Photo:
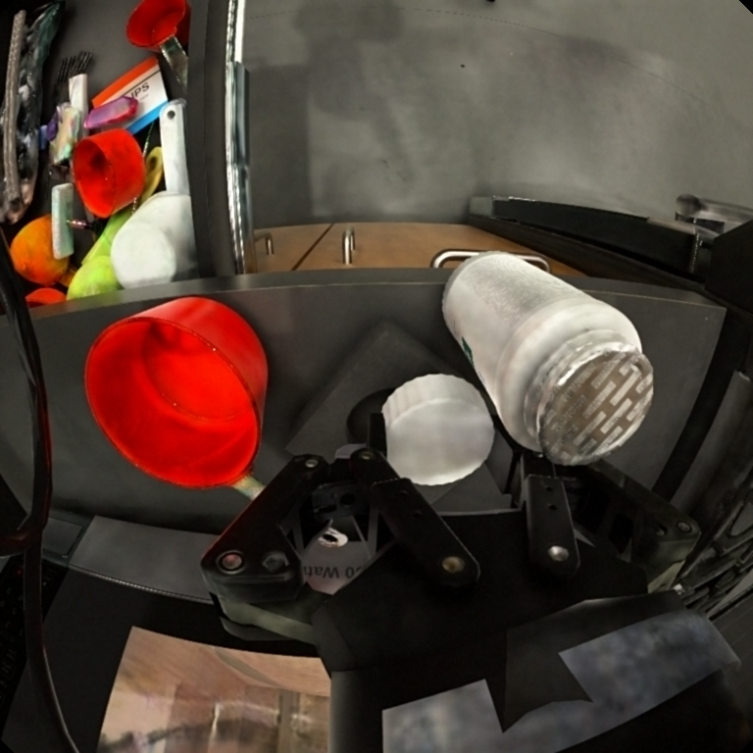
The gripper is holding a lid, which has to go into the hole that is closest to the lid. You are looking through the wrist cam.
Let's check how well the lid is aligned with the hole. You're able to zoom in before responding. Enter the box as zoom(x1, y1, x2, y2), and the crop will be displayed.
zoom(240, 280, 530, 570)
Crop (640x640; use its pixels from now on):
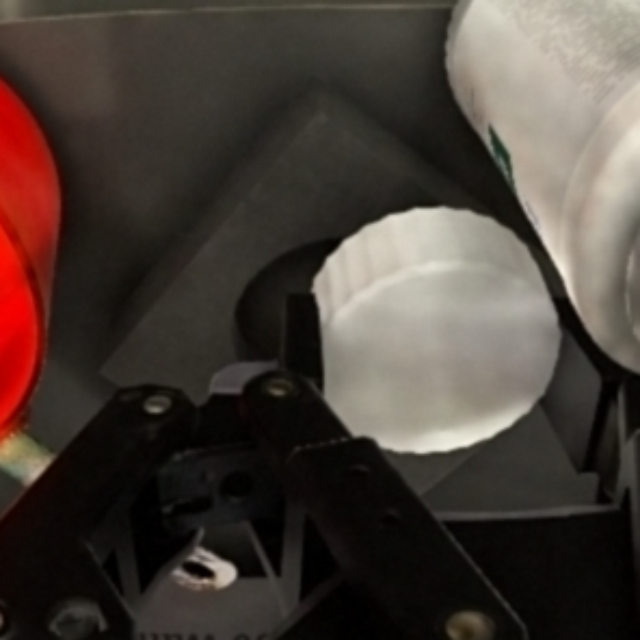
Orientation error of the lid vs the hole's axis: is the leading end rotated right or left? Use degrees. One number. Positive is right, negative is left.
1
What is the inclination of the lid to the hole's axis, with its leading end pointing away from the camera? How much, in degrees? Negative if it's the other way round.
-1
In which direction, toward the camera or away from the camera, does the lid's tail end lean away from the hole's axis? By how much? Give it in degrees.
away, 1°
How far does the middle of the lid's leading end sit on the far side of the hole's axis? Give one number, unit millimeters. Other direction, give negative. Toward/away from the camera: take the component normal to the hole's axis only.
-11.1
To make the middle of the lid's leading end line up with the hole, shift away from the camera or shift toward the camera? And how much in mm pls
away, 11.1 mm
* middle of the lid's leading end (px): (425, 310)
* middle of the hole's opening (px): (342, 332)
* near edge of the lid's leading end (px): (408, 209)
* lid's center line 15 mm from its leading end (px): (437, 355)
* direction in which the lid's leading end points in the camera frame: [-0.02, -0.50, 0.86]
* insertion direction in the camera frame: [-0.04, -0.49, 0.87]
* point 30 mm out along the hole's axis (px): (354, 420)
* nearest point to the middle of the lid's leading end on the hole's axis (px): (346, 367)
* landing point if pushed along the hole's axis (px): (416, 277)
